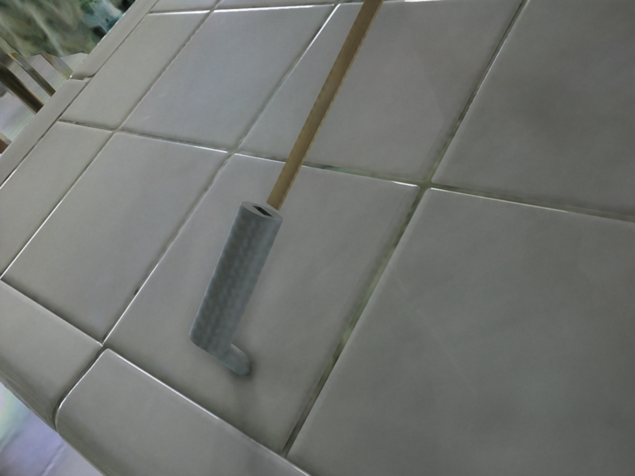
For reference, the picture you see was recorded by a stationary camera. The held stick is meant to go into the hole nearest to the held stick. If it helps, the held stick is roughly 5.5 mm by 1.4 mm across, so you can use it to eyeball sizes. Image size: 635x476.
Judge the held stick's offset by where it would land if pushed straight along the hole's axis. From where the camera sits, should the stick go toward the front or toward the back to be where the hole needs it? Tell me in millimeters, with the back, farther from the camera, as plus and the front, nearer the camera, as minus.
+3 mm
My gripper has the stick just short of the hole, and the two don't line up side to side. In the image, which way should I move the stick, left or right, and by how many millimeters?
Left, 3 mm
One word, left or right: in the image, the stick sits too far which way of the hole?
right
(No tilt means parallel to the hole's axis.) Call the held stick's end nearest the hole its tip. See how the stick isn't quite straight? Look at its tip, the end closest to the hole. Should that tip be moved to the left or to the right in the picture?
Right
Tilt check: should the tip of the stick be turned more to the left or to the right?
right
